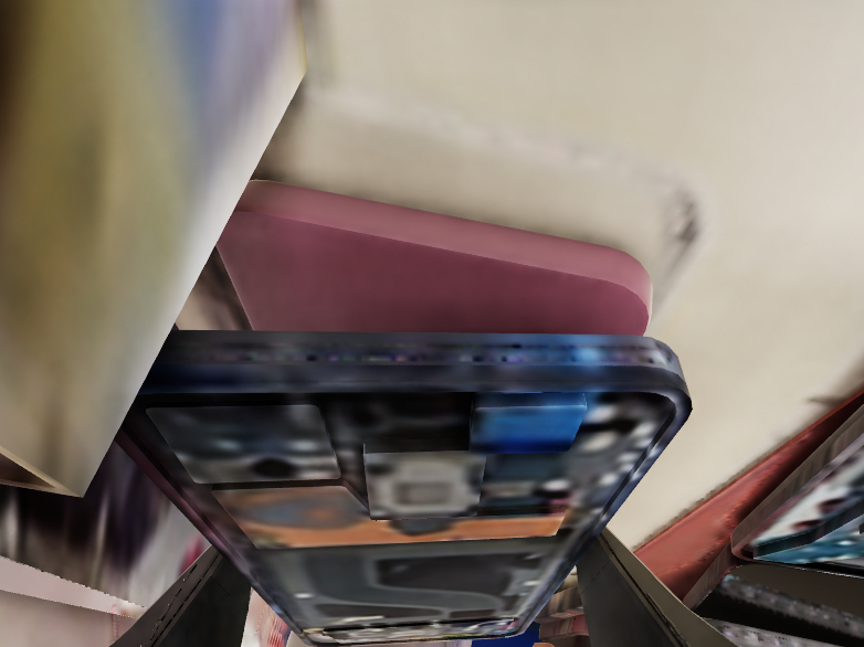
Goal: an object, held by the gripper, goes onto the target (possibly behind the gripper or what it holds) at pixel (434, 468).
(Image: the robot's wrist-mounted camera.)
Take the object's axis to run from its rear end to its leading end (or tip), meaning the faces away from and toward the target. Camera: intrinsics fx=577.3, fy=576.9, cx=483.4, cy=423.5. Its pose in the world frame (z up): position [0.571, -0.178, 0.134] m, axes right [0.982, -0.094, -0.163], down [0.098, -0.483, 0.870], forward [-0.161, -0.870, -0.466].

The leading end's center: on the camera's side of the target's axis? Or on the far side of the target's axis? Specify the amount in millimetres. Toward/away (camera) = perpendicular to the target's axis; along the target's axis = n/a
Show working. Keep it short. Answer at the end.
Leading end at (415, 546), target at (434, 468)
Gap along the axis ≈ 22.9 mm
Pushed straight on, it lands at (435, 460)
Its miss has a component of 7.8 px towards the camera
Scale that way ≈ 1.49 px/mm
Offset = 7.8 / 1.49 = 5.2 mm
=> 5.2 mm to the camera's side
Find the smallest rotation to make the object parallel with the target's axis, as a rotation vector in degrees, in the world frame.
[1, -14, 0]
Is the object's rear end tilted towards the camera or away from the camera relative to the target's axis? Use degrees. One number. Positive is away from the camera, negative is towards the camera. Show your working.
If it were straight, the object would be seen about 75° from end-on
It's seen about 71° from end-on
Its rear end leans 75 - 71 = 4° towards the camera, so its leading end points away from the camera
=> -4
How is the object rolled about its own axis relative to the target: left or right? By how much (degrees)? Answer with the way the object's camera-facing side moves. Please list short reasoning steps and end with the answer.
Across its leading end, its midline runs from (255, 553) to (565, 539)
Matched to the target, that would run from (256, 554) to (565, 539)
So it's rolled about 0°
=> 0°
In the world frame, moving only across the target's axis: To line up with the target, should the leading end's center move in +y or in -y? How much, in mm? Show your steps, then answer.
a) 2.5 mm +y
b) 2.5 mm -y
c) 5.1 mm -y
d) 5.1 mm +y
Move right ≈ 0.3 mm, along [0.97, -0.26, 0.00]
Move away from the camera ≈ 5.2 mm, along [-0.26, -0.97, 0.00]
y: 0.3 × -0.26 + 5.2 × -0.97 = -5.1 mm
=> c
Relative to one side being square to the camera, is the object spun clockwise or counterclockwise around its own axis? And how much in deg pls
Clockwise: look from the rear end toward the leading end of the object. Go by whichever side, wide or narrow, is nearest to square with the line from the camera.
0°
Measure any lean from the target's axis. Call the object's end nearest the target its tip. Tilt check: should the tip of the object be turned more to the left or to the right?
right
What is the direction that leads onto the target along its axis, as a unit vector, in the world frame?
[0.00, 0.00, -1.00]
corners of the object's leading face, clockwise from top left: (82, 325), (702, 326), (518, 614), (311, 626)
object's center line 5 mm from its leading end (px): (416, 567)
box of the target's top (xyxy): [217, 214, 637, 561]
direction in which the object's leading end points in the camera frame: [-0.08, -0.86, 0.50]
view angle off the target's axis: 68°
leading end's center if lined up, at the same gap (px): (415, 552)
